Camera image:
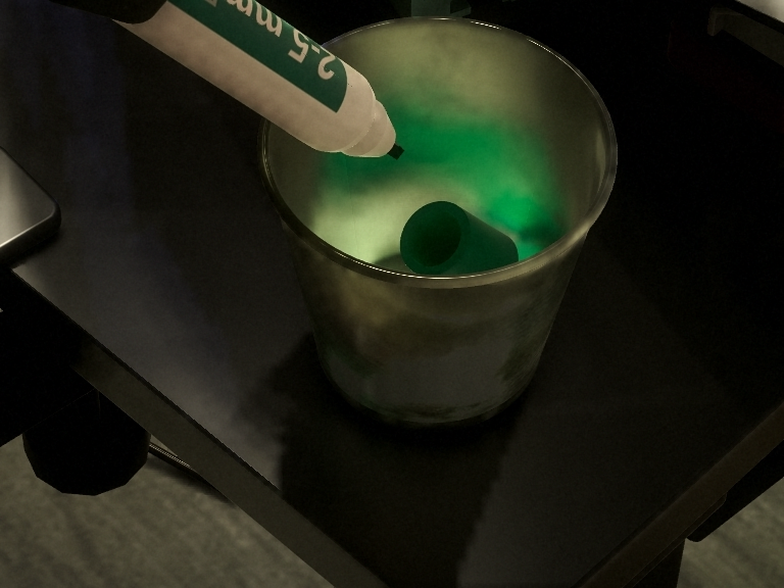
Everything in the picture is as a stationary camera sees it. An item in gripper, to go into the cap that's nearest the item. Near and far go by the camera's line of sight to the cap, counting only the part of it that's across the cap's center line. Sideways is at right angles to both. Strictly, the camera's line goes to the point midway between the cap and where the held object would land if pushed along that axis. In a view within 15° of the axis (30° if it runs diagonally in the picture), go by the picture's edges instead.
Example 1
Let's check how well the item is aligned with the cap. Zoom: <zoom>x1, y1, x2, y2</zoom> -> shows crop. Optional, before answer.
<zoom>220, 0, 540, 320</zoom>
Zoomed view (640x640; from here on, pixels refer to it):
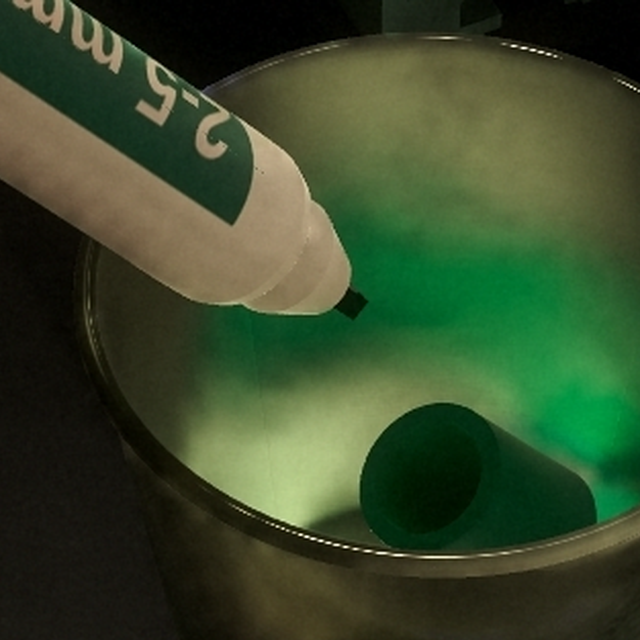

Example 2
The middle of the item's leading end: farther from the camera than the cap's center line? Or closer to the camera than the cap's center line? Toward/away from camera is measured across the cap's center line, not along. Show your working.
Leading end at [353, 302], cap at [428, 476]
Gap along the axis ≈ 29.0 mm
Pushed straight in, it lands at [490, 404]
Its miss has a component of 7.8 px closer to the camera
Scale that way ≈ 8.0 px/mm
Offset = 7.8 / 8.0 = 1.0 mm
So: Closer

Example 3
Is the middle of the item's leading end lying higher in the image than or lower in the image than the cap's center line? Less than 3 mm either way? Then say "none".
Higher

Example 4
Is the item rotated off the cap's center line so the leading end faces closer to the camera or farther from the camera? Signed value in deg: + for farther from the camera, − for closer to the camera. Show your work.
Leading end at [353, 302]
50 mm back along its center line: [54, 102]
If it were straight, that would be at [87, 103]
The difference has a component of 28.2 px farther from the camera
At about 8.45 px/mm, that's 28.2 / 8.45 = 3.3 mm
Its rear end leans asin(3.3 / 50) = 4° that way, so its leading end points closer to the camera
So: -4
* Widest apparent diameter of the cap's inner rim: 121 px
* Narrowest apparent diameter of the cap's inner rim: 98 px
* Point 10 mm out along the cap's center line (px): [381, 443]
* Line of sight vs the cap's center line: 35 degrees
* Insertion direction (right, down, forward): [0.48, 0.32, 0.82]
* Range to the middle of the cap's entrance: 55.6 cm
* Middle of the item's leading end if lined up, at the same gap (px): [288, 378]
